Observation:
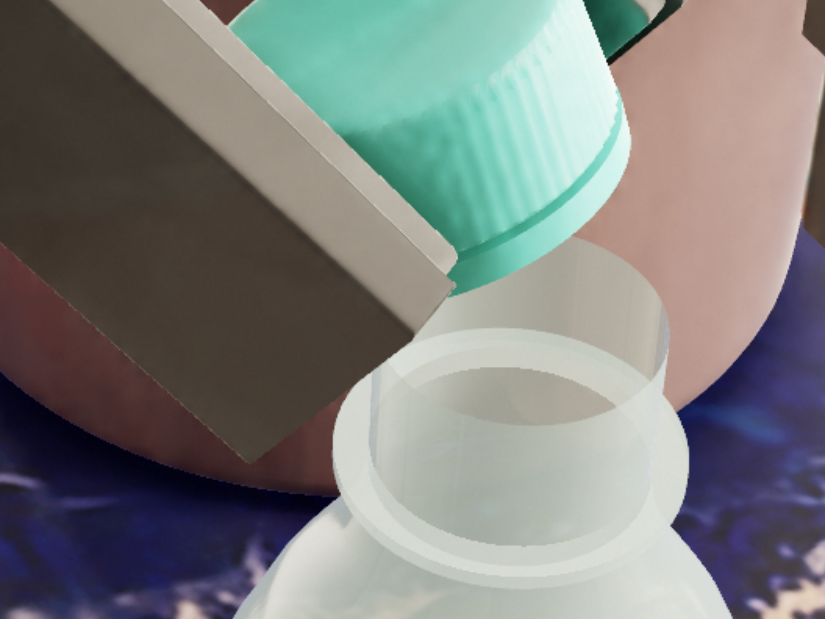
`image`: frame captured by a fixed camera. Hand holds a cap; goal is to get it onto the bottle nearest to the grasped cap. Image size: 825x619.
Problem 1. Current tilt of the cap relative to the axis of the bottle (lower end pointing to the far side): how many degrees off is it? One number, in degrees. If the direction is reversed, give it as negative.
-6
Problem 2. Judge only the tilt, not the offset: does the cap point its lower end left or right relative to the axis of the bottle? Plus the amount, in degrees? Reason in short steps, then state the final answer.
Lower end at (440, 188)
10 mm back along its center line: (403, 91)
If it were straight, that would be at (446, 95)
The difference has a component of 43.9 px left
At about 12.14 px/mm, that's 43.9 / 12.14 = 3.6 mm
Its upper end leans asin(3.6 / 10) = 21° that way, so its lower end points right
Answer: Right, 21°
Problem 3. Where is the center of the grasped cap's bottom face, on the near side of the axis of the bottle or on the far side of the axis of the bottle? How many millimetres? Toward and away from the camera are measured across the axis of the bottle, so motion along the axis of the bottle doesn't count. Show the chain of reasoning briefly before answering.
Lower end at (440, 188), bottle at (511, 443)
Gap along the axis ≈ 28.0 mm
Pushed straight on, it lands at (424, 429)
Its miss has a component of 8.0 px to the far side
Scale that way ≈ 7.72 px/mm
Offset = 8.0 / 7.72 = 1.0 mm
Answer: Far side, 1.0 mm
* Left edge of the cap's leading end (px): (254, 233)
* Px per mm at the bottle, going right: 11.2
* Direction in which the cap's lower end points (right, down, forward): [0.31, 0.77, 0.55]
